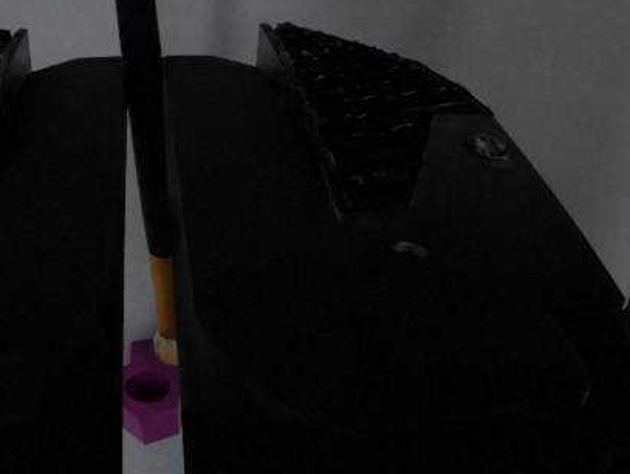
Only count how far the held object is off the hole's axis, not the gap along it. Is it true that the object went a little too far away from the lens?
Yes
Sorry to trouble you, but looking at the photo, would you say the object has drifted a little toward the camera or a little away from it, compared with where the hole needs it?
away
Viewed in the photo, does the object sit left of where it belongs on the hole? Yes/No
No
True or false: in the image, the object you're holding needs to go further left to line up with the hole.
True
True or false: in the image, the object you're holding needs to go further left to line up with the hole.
True
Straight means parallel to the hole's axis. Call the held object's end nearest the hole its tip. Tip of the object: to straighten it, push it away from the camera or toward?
Toward
